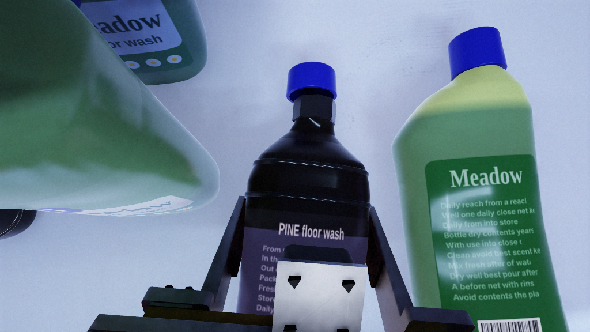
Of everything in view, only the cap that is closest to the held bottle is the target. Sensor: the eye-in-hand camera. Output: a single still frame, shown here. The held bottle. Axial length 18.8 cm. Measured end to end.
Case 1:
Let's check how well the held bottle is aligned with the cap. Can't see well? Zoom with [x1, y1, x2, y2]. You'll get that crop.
[220, 40, 430, 250]
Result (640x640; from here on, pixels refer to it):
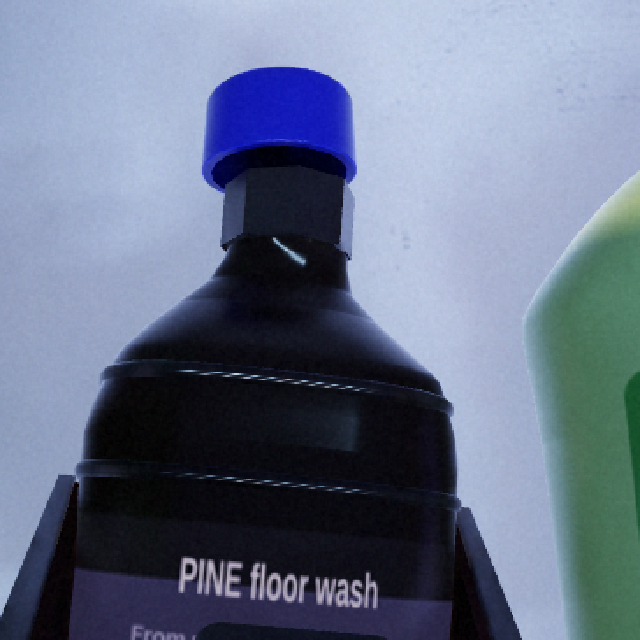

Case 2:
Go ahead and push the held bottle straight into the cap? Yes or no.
No. Swing the held bottle's rear end 4° to the right, pivoting on its leading end. Move the held bottle 2.5 mm to the left. Then slide it straight in.

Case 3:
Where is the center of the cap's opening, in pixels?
[278, 174]

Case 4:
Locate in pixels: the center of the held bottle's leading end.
[290, 191]

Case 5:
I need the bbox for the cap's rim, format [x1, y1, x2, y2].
[211, 145, 346, 199]

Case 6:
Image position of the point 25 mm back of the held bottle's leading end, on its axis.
[280, 306]

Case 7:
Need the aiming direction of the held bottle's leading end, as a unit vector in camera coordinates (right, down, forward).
[0.09, -0.98, 0.17]

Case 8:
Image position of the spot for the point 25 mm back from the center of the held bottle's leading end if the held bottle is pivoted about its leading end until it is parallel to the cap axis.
[290, 306]

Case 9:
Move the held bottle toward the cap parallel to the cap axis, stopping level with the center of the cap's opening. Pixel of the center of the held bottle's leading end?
[290, 174]
